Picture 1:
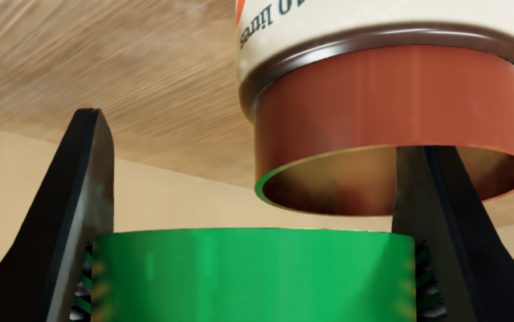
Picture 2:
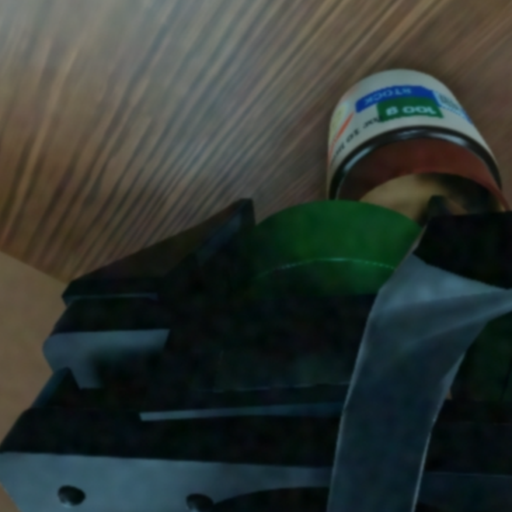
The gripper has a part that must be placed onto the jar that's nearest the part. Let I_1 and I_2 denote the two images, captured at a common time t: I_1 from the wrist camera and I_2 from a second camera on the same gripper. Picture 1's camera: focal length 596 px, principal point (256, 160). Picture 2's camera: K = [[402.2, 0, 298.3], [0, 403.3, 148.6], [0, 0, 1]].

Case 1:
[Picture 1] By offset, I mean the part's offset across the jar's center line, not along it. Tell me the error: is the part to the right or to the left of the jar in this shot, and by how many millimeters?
To the left, 30 millimeters
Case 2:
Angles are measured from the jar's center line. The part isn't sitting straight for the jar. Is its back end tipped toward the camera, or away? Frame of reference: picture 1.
Away
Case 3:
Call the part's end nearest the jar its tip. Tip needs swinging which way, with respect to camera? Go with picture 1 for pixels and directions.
Away from the camera.
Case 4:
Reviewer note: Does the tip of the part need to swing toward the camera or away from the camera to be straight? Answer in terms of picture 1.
The tip needs to swing 7° away from the camera.
